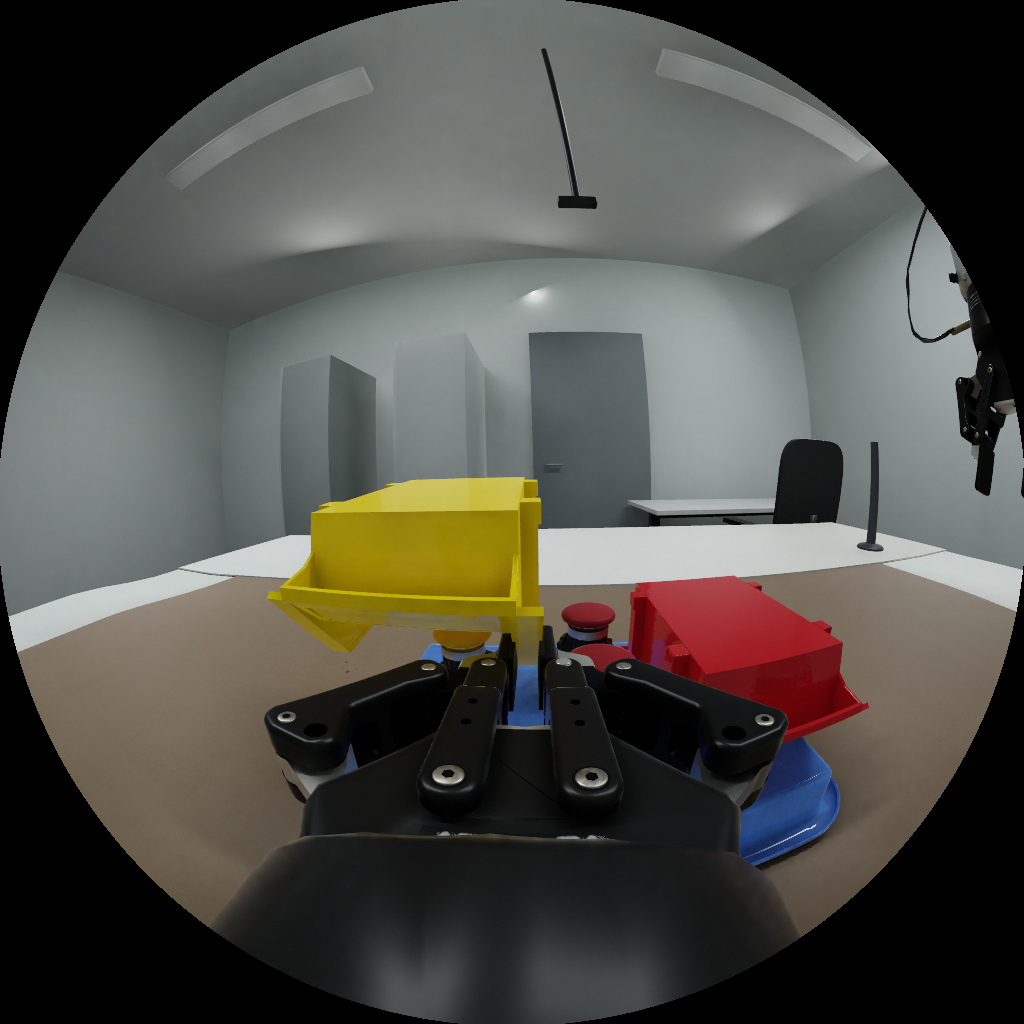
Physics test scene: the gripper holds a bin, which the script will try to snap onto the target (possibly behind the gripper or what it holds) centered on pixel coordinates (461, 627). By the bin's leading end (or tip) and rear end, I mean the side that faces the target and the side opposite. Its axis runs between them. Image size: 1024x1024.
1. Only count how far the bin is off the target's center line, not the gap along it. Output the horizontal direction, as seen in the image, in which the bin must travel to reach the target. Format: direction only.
right
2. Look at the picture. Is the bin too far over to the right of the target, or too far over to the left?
left
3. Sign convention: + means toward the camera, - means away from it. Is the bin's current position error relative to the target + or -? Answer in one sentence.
The error is -.
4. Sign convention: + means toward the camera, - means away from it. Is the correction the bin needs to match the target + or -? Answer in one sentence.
The correction is +.
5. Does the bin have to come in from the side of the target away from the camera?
Yes
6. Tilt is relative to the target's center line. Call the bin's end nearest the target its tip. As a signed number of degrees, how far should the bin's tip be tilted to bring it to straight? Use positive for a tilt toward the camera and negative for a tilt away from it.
+4.4°
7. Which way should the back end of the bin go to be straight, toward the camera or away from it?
Away from the camera, by 4.4°.
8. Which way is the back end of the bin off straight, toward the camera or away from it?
Toward the camera, by 4.4°.
